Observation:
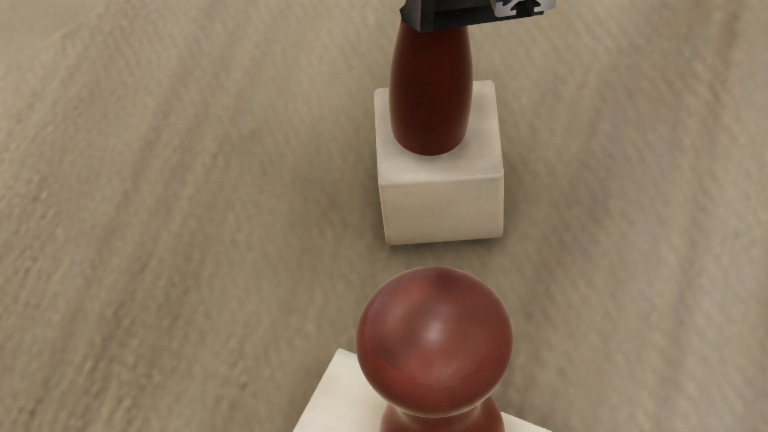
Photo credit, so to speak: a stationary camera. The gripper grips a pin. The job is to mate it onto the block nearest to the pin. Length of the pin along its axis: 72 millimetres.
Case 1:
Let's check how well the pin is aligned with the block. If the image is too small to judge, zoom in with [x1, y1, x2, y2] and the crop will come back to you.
[320, 0, 600, 280]
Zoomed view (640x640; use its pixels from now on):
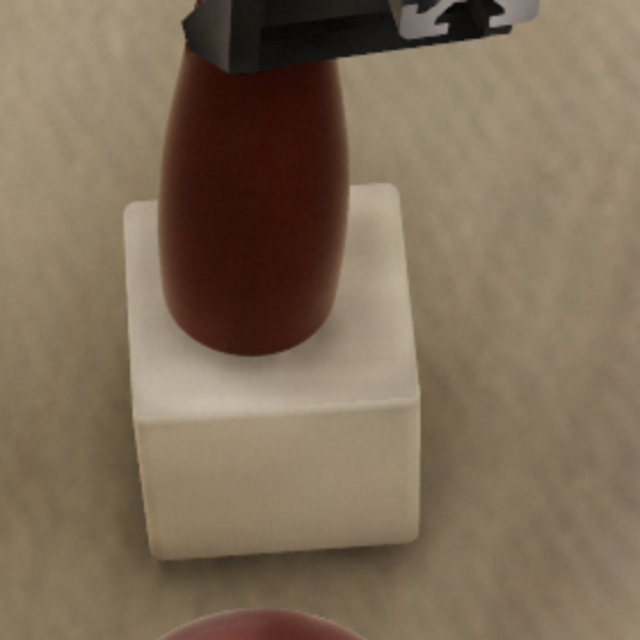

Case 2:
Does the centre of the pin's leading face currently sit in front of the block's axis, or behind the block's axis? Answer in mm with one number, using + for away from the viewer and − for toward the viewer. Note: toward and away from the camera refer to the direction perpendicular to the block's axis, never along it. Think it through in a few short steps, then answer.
Lower end at (248, 291), block at (267, 293)
Gap along the axis ≈ 1.7 mm
Pushed straight on, it lands at (249, 301)
Its miss has a component of 6.1 px toward the viewer
Scale that way ≈ 7.75 px/mm
Offset = 6.1 / 7.75 = 0.8 mm
So: -0.8

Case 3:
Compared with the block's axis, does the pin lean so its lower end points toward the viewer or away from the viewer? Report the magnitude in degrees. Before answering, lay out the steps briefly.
If it were straight, the pin would be seen about 37° from end-on
It's seen about 38° from end-on
Its tail end leans 38 - 37 = 1° away from the viewer, so its lower end points toward the viewer
So: Toward, 1 deg

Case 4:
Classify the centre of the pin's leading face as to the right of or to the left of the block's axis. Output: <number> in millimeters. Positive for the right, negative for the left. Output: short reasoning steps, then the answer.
Lower end at (248, 291), block at (267, 293)
Gap along the axis ≈ 1.7 mm
Pushed straight on, it lands at (249, 301)
Its miss has a component of 18.7 px to the left
Scale that way ≈ 9.67 px/mm
Offset = 18.7 / 9.67 = 1.9 mm
So: -1.9

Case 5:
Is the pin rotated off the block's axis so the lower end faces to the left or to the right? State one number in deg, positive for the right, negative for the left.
-4

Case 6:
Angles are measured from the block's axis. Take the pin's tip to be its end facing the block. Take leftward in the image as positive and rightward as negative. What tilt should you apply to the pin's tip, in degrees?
-4°

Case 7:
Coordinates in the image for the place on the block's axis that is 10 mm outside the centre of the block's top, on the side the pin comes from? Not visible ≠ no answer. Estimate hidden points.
(264, 234)

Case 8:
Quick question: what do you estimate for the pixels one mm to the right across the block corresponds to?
9.7

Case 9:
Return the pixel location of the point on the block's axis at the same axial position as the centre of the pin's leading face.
(267, 284)
